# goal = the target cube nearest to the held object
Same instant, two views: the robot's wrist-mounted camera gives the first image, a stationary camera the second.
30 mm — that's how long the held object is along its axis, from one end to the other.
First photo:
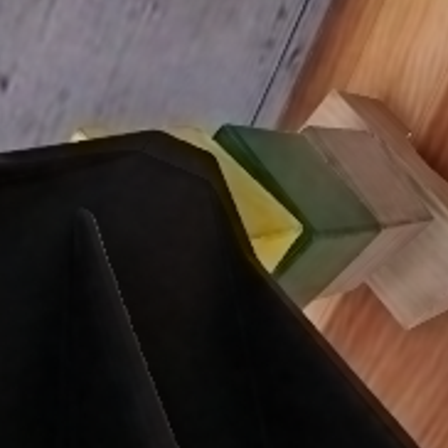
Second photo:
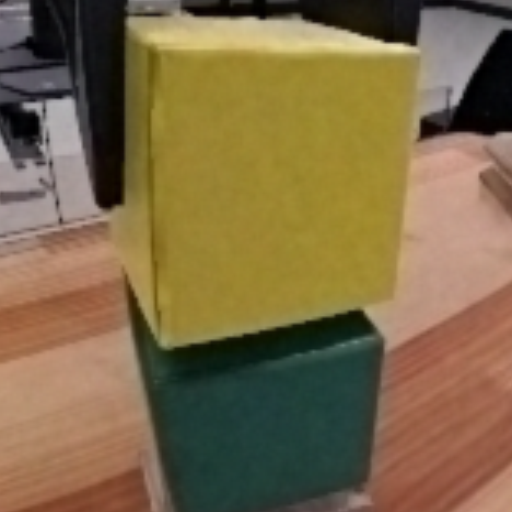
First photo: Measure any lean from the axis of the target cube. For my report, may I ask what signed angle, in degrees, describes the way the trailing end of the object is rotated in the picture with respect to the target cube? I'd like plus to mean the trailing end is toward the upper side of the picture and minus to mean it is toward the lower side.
-5°
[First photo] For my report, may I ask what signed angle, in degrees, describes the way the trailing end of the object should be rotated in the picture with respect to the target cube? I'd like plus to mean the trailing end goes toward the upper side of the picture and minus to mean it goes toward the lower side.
+5°
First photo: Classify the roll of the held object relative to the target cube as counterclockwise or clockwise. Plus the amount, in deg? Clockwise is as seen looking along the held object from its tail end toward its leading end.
Counterclockwise, 7 deg
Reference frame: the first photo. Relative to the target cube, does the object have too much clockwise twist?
No.
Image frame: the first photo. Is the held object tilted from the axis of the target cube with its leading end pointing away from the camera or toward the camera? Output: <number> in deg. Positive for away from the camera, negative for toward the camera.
0
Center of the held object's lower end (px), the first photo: (211, 232)
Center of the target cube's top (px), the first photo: (221, 228)
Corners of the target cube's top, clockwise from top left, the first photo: (222, 119), (316, 237), (218, 335), (143, 219)
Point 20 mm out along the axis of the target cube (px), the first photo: (145, 232)
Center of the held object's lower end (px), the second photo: (240, 269)
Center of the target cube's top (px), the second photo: (238, 290)
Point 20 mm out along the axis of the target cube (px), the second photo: (235, 143)
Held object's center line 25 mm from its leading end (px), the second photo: (245, 70)
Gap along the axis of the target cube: 2.9 mm
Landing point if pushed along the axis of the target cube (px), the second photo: (240, 288)
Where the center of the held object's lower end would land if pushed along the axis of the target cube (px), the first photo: (221, 231)
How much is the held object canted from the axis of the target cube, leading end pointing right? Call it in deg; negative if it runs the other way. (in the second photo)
-2
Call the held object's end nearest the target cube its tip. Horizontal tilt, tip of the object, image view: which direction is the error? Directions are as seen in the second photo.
Left
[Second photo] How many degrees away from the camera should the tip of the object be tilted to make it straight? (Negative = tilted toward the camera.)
5°
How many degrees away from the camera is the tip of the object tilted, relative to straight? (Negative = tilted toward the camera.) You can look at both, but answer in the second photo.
-5°
